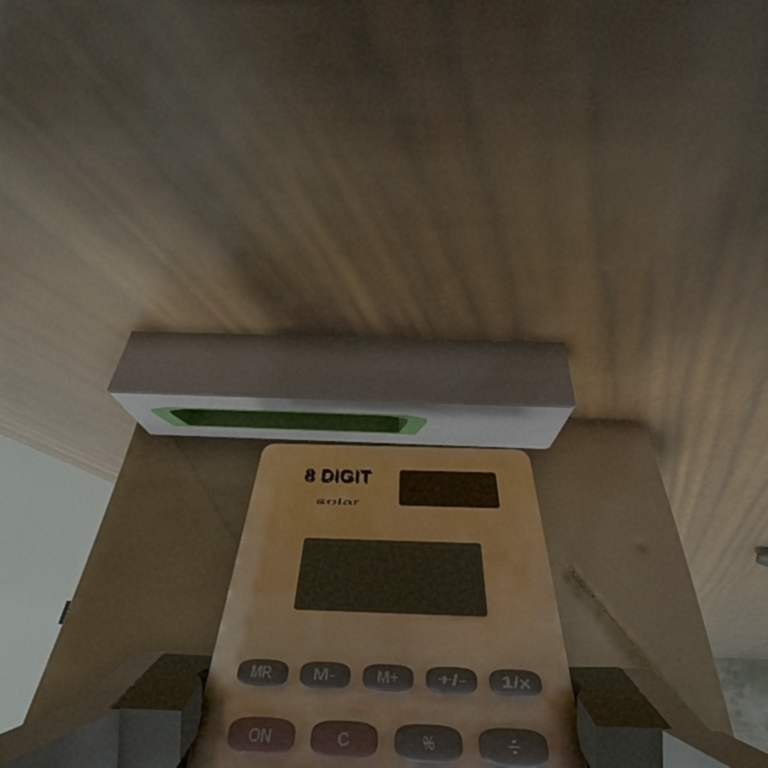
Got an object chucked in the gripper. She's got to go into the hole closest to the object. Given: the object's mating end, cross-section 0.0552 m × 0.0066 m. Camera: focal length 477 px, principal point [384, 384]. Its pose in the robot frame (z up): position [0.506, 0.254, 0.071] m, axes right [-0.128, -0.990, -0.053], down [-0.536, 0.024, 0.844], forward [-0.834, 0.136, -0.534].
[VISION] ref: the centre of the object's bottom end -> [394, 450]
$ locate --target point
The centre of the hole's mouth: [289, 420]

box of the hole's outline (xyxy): [173, 409, 407, 432]
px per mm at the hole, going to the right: 4.2
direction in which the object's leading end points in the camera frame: [0.04, -0.76, 0.65]
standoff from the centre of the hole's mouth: 11.0 mm
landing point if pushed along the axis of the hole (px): [396, 405]
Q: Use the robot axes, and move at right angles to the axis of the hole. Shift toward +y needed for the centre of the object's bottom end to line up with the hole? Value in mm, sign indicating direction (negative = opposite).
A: 26.9
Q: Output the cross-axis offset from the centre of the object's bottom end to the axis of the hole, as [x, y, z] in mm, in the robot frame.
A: [-6.6, 26.9, 0.0]
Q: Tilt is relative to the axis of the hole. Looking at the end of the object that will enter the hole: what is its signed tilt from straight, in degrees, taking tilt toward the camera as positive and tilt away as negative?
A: -8.3°
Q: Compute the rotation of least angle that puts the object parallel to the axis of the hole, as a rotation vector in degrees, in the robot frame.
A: [-2, -8, 0]
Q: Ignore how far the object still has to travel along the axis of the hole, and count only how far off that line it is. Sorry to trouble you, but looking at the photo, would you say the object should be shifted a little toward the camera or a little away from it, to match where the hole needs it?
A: away
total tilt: 8.3°
